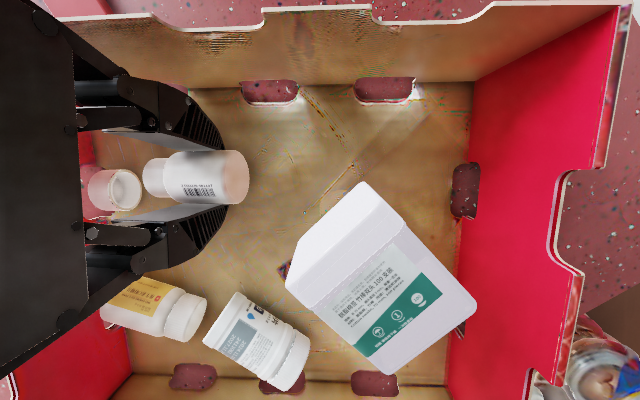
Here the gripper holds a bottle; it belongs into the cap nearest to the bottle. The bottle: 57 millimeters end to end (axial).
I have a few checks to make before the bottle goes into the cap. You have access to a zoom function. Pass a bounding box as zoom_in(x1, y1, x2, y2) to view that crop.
zoom_in(20, 30, 290, 300)
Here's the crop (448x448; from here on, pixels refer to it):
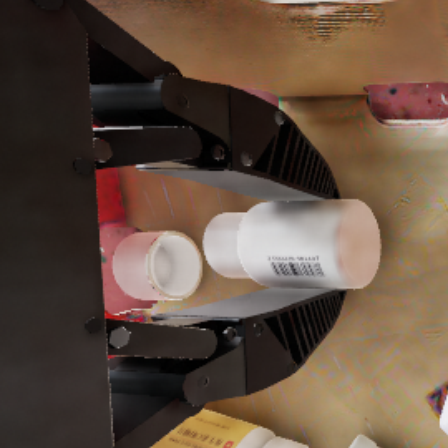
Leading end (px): [231, 245]
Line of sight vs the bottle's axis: 46°
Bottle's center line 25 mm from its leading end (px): [286, 245]
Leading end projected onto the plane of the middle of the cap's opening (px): [150, 246]
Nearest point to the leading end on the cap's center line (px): [252, 265]
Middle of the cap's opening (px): [176, 265]
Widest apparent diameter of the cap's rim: 60 px
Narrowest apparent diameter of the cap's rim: 49 px

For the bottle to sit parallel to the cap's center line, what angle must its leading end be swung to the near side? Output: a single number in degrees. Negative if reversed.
8

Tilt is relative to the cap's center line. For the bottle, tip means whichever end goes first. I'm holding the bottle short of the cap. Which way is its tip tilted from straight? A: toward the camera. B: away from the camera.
B

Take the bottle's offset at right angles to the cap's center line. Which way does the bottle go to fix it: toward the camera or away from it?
Away from the camera, 12.3 mm.

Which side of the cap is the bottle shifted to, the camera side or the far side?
The camera side, 12.3 mm.
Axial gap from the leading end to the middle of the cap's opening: 34.4 mm

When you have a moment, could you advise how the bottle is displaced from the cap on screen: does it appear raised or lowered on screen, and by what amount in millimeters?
Raised, 8.3 mm
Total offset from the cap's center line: 14.8 mm
